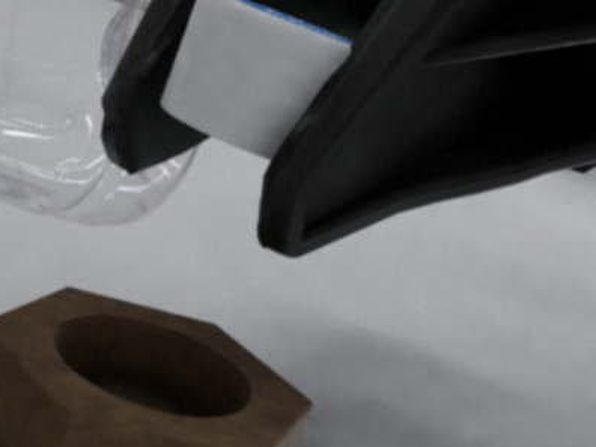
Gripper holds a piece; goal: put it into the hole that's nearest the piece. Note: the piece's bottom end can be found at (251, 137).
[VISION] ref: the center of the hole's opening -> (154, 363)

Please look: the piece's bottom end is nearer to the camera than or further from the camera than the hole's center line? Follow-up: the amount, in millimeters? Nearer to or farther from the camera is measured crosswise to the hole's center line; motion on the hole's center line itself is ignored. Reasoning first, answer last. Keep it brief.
Lower end at (251, 137), hole at (154, 363)
Gap along the axis ≈ 34.2 mm
Pushed straight in, it lands at (183, 332)
Its miss has a component of 38.4 px further from the camera
Scale that way ≈ 2.36 px/mm
Offset = 38.4 / 2.36 = 16.3 mm
Final answer: 16.3 mm further

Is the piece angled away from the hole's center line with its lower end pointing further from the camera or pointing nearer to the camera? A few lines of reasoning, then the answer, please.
If it were straight, the piece would be seen about 79° from end-on
It's seen about 82° from end-on
Its tail end leans 82 - 79 = 3° further from the camera, so its lower end points nearer to the camera
Final answer: Nearer

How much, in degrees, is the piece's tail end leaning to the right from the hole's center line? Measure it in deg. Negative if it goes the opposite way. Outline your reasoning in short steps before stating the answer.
Lower end at (251, 137)
10 mm back along its center line: (274, 75)
If it were straight, that would be at (272, 74)
The difference has a component of 2.0 px to the right
At about 6.6 px/mm, that's 2.0 / 6.6 = 0.3 mm
Its tail end leans asin(0.3 / 10) = 2° that way, so its lower end points to the left
Final answer: 2
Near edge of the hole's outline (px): (138, 405)
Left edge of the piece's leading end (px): (160, 102)
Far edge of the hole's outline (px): (166, 328)
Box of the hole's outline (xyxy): [53, 315, 251, 417]
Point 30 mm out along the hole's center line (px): (216, 179)
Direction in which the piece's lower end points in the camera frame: [-0.35, 0.88, 0.33]
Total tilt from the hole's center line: 3 deg
